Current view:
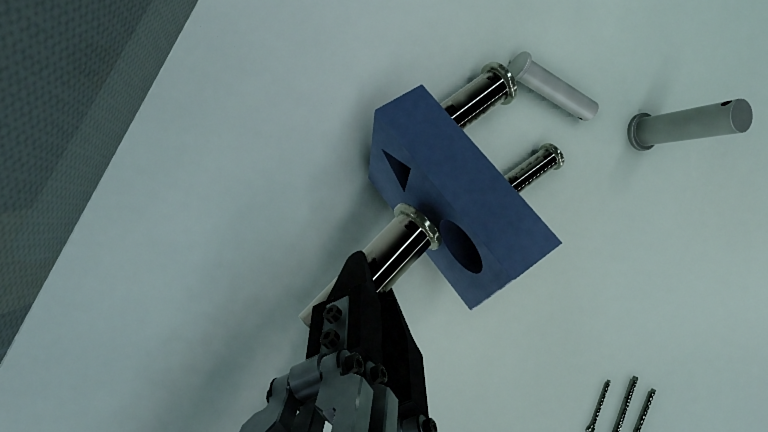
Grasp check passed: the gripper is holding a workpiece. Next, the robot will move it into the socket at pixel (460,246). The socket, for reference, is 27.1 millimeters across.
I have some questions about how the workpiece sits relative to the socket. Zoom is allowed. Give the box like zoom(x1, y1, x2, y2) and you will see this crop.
zoom(330, 90, 530, 290)
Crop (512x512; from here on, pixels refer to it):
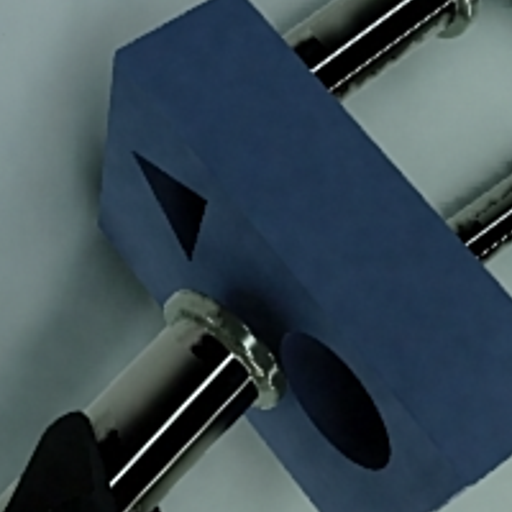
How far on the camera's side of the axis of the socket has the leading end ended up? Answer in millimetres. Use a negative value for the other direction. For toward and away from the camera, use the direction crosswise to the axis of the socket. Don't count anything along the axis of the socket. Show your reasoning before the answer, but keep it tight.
Leading end at [232, 341], socket at [333, 401]
Gap along the axis ≈ 5.6 mm
Pushed straight in, it lands at [257, 324]
Its miss has a component of 18.0 px further from the camera
Scale that way ≈ 2.2 px/mm
Offset = 18.0 / 2.2 = 8.2 mm
Answer: -8.2
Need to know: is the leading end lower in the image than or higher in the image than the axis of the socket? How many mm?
higher, 17.8 mm
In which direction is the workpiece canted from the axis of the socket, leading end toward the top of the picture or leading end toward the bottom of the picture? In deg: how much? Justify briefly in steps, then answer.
Leading end at [232, 341]
20 mm back along its center line: [153, 423]
If it were straight, that would be at [138, 403]
The difference has a component of 24.5 px toward the bottom of the picture
At about 5.97 px/mm, that's 24.5 / 5.97 = 4.1 mm
Its back end leans asin(4.1 / 20) = 12° that way, so its leading end points toward the top of the picture
Answer: up, 12°
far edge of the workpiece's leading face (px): [216, 355]
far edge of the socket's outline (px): [306, 414]
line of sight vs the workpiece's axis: 72°
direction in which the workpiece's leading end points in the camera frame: [0.68, -0.68, 0.26]
